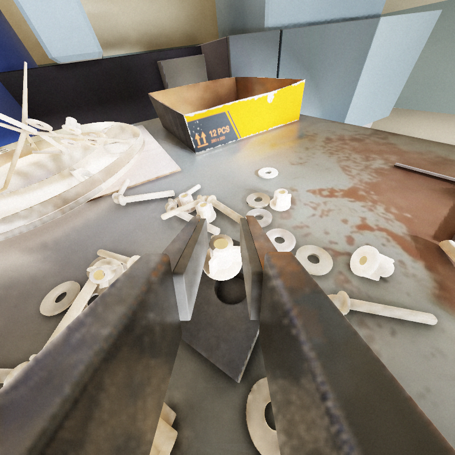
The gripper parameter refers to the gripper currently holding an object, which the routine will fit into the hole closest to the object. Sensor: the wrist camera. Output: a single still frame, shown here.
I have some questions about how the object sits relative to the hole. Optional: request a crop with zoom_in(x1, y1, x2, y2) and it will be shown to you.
zoom_in(190, 230, 300, 340)
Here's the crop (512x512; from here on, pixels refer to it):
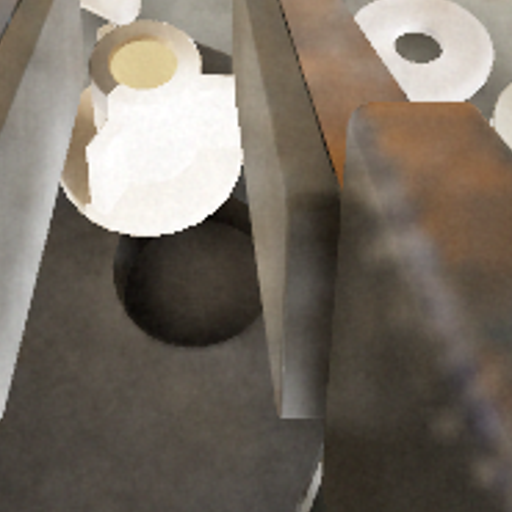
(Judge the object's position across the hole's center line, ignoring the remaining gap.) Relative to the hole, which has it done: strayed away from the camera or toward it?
away
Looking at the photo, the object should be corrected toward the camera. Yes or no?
Yes
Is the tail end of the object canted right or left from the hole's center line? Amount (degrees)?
Right, 5.7°
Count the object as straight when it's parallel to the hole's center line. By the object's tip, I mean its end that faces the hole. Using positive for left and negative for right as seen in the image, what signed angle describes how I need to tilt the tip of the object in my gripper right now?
-5.7°
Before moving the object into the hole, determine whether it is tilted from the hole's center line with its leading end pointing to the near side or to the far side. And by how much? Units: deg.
Far side, 1.3°
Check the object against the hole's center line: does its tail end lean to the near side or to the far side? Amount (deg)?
Near side, 1.3°
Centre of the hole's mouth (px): [194, 262]
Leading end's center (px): [149, 149]
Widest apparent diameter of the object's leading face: 185 px
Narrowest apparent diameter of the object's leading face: 160 px
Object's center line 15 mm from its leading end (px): [145, 79]
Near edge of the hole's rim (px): [214, 345]
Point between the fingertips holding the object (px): [156, 12]
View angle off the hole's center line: 24.5°
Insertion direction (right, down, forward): [0.11, 0.69, 0.72]
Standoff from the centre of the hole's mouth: 26 mm
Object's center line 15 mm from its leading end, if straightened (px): [132, 80]
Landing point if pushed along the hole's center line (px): [171, 241]
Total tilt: 5.8°
